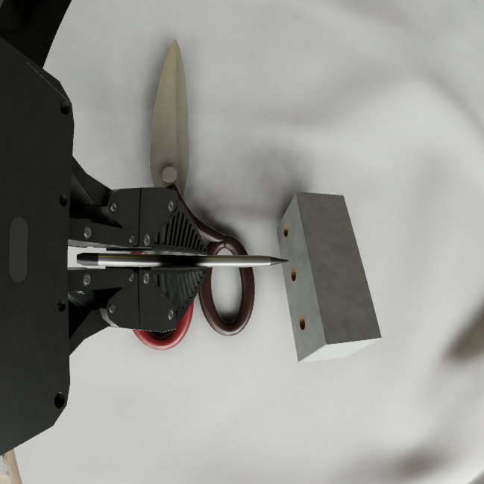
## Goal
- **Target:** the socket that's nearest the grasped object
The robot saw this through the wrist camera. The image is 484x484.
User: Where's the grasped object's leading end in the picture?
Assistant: (288, 260)

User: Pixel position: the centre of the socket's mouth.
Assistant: (293, 274)

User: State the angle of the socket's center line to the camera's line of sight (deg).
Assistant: 69°

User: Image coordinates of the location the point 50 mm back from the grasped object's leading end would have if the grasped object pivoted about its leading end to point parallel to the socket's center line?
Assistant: (212, 260)

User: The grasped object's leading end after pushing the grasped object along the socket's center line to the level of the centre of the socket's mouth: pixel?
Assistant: (291, 260)

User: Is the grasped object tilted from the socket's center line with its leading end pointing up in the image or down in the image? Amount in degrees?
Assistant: Up, 1°

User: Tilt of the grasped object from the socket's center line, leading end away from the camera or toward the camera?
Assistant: Away

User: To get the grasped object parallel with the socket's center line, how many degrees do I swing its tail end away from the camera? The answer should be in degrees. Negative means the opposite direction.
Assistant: 5

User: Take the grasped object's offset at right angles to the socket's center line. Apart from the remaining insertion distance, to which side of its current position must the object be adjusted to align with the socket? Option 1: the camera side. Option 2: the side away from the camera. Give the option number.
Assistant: 1

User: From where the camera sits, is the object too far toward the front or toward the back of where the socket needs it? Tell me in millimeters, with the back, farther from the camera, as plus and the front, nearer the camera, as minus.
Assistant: +4.3 mm

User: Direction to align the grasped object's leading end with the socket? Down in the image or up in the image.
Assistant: Down

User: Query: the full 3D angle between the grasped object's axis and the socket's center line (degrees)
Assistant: 5°
